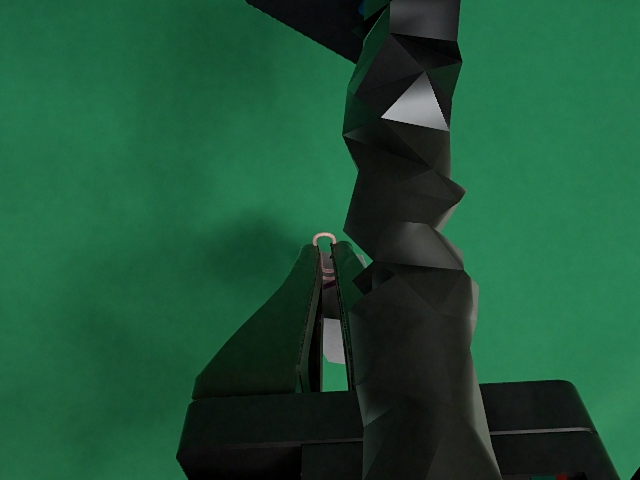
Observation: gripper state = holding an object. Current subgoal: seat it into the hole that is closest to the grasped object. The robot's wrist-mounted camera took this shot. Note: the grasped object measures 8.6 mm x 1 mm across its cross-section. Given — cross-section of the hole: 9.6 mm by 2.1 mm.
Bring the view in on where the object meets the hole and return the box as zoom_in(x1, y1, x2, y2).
zoom_in(280, 220, 380, 320)
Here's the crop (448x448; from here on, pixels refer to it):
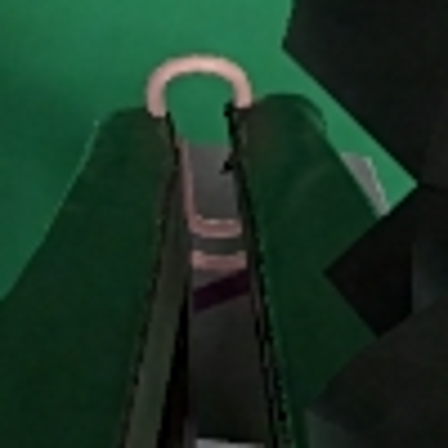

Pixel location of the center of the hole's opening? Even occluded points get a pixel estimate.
(231, 287)

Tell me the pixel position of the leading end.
(225, 267)

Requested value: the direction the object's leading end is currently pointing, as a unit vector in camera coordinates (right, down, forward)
[0.07, 0.58, 0.81]

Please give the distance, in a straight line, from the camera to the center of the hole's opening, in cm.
17.1 cm

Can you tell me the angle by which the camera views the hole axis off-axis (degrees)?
37

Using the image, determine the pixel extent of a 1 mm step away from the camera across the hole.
10.2

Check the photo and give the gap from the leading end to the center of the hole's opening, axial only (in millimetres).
0.6

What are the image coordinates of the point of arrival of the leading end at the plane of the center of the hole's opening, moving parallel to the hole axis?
(227, 271)

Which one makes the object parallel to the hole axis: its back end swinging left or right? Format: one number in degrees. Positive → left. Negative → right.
+10

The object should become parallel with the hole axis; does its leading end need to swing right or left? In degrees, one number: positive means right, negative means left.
+10

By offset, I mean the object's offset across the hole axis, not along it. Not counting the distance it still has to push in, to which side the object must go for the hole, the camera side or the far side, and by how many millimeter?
To the camera side, 1.5 mm.

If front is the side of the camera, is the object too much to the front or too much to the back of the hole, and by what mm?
Too much to the back, 1.5 mm.

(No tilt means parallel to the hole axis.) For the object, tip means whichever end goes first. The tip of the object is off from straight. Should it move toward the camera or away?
toward

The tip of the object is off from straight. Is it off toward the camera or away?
away

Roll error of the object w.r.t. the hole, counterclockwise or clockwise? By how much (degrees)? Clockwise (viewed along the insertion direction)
14° clockwise

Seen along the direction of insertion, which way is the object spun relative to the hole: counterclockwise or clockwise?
It's spun clockwise.
